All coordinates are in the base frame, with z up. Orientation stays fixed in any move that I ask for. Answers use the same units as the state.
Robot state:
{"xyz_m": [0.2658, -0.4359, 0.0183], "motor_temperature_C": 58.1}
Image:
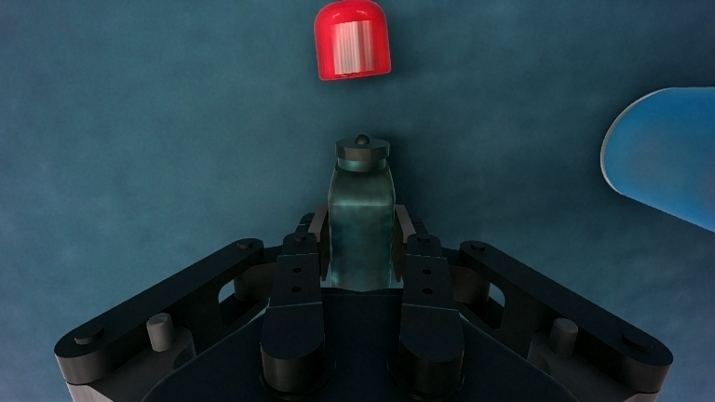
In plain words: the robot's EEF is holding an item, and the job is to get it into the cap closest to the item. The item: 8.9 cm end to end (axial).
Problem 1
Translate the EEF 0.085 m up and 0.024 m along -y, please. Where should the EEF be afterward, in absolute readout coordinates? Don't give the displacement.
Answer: [0.2658, -0.4599, 0.1033]
